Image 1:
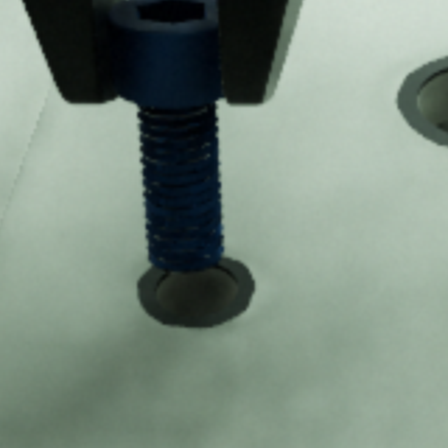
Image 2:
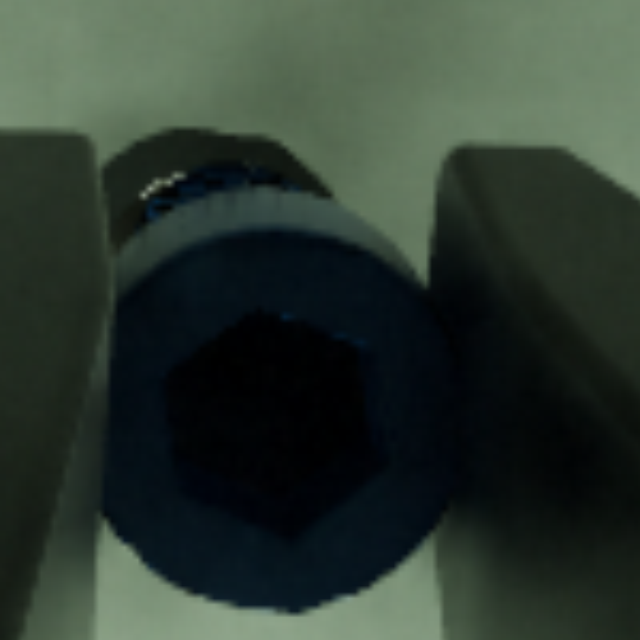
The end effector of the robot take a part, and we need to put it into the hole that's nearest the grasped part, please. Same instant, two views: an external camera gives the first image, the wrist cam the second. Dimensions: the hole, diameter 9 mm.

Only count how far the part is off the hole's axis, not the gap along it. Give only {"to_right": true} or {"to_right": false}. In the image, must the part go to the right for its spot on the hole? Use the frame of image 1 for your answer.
{"to_right": true}
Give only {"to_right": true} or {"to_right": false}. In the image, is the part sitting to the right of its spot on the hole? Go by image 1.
{"to_right": false}
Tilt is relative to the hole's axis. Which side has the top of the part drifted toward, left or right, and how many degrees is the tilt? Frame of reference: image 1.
Right, 3°
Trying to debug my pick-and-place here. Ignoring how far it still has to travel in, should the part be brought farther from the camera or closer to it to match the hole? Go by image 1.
Farther
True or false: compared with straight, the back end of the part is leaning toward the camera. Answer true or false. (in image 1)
false
